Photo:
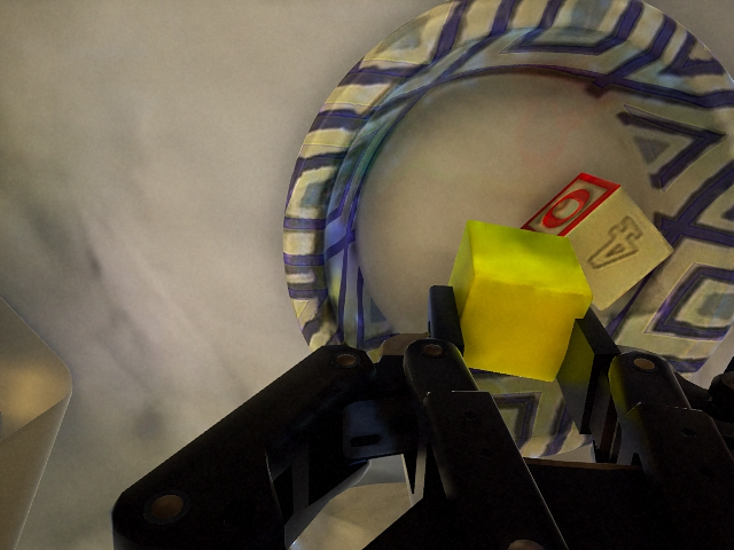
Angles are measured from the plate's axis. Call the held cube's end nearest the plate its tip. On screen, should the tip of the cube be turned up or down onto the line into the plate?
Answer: down

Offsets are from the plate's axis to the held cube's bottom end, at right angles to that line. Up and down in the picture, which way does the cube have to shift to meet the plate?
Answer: Up

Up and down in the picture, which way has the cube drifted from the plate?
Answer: Down

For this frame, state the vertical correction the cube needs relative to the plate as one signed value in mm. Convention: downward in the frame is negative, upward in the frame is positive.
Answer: +3.3 mm

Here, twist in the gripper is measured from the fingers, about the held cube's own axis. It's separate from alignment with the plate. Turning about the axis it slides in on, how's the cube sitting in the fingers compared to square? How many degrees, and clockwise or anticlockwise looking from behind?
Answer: 9 degrees clockwise

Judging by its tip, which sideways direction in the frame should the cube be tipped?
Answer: Left

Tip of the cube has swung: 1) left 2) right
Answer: 2

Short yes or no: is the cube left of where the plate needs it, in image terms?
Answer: Yes
